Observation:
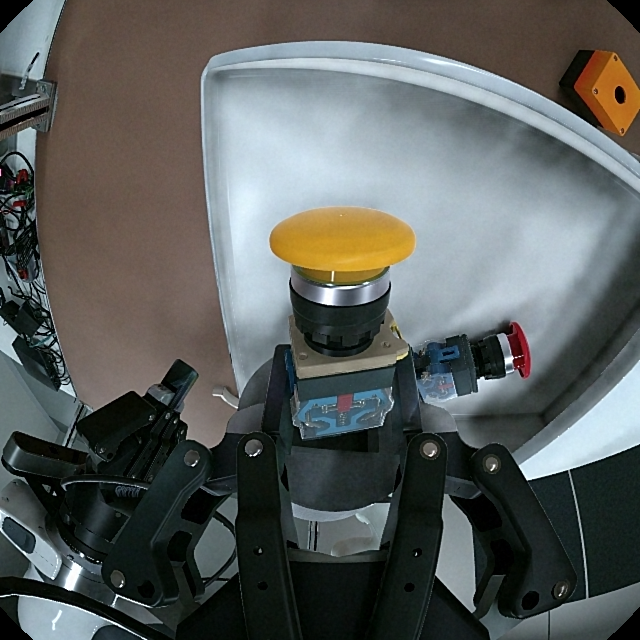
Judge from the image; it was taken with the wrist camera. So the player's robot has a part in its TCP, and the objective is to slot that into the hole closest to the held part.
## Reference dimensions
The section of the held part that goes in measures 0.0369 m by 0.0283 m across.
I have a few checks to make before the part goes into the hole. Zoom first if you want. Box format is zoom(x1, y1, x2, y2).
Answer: zoom(240, 140, 570, 470)
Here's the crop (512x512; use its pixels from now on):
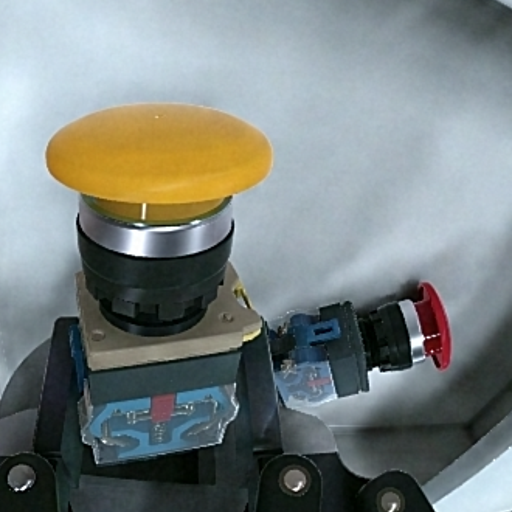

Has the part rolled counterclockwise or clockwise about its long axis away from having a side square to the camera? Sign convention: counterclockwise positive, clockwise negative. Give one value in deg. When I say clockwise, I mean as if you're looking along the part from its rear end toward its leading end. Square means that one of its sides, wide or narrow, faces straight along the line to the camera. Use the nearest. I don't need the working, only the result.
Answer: 14

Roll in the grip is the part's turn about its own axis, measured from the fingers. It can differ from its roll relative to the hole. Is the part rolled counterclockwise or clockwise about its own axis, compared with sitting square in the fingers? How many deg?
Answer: counterclockwise, 13°

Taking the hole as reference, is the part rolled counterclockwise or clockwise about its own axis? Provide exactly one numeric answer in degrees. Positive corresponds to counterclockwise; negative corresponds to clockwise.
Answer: 13

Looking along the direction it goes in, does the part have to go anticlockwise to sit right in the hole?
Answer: No

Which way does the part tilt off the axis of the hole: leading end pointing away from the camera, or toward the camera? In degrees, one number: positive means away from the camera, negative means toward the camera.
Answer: -6

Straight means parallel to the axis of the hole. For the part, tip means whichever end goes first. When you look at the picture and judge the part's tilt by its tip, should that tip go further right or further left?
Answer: The tip should go further left.

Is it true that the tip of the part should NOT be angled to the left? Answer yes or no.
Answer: no

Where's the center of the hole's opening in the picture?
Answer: (144, 428)

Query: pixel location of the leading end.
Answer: (148, 417)

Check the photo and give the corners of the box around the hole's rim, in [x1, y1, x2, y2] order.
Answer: [66, 373, 215, 485]

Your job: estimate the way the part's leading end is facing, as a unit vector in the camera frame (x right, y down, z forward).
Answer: [0.01, 0.81, 0.59]

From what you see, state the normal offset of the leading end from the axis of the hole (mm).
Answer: 0.5 mm
